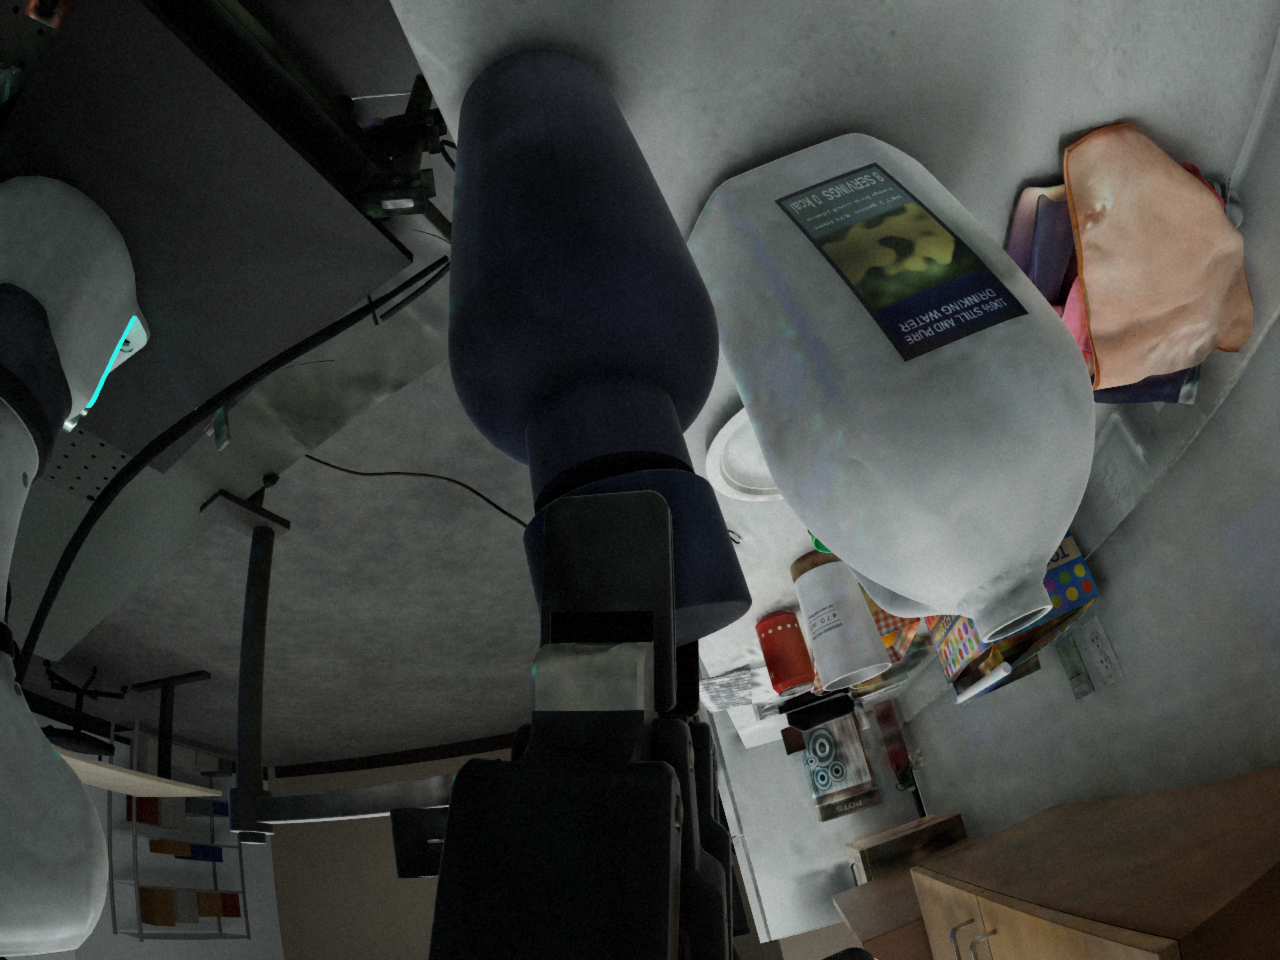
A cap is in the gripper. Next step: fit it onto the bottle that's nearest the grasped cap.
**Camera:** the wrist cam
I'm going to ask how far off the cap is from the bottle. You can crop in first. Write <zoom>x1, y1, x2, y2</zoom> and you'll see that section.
<zoom>460, 340, 800, 680</zoom>
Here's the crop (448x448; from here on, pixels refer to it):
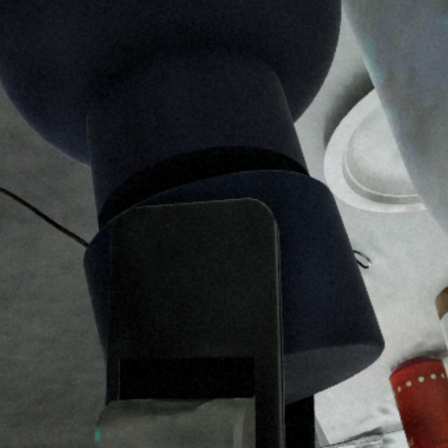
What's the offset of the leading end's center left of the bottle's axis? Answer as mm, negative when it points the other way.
0.4
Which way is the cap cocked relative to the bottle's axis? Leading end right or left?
left
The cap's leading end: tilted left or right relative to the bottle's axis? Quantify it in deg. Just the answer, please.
left, 3.3 degrees
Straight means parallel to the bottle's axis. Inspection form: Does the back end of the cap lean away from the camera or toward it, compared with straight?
The back end leans 7.7° away from the camera.
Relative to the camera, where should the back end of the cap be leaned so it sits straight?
Toward the camera
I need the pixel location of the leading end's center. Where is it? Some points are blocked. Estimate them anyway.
(209, 233)
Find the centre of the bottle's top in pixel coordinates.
(207, 213)
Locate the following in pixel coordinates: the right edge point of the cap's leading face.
(332, 199)
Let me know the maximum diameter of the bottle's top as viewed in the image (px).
217 px
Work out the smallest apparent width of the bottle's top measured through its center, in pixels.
115 px
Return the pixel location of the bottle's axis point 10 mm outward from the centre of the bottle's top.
(218, 265)
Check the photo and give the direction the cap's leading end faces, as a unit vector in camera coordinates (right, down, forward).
[-0.27, -0.87, 0.42]
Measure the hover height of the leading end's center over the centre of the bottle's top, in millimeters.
4.1 mm
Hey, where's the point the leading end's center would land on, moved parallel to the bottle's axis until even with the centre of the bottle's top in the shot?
(204, 212)
